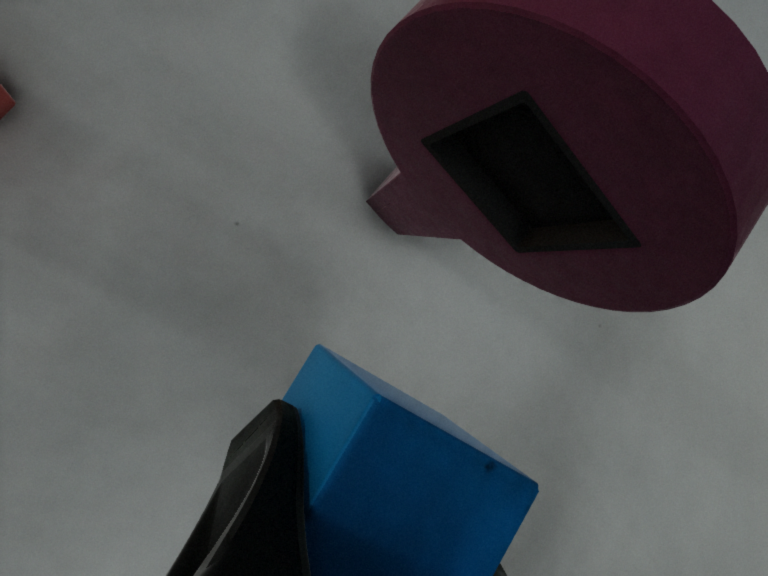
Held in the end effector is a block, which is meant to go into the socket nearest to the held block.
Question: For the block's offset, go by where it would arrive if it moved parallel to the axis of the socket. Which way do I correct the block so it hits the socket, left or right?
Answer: left

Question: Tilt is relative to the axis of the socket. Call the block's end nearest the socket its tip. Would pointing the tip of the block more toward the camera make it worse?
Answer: Yes

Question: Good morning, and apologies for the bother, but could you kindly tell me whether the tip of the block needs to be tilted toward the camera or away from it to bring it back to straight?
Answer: Away

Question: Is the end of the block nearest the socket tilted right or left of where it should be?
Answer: left

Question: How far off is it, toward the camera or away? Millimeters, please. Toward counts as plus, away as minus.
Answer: +14.6 mm

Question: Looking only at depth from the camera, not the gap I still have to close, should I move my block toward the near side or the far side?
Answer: Toward the far side.

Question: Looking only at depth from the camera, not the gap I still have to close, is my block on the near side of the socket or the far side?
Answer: It's on the near side.
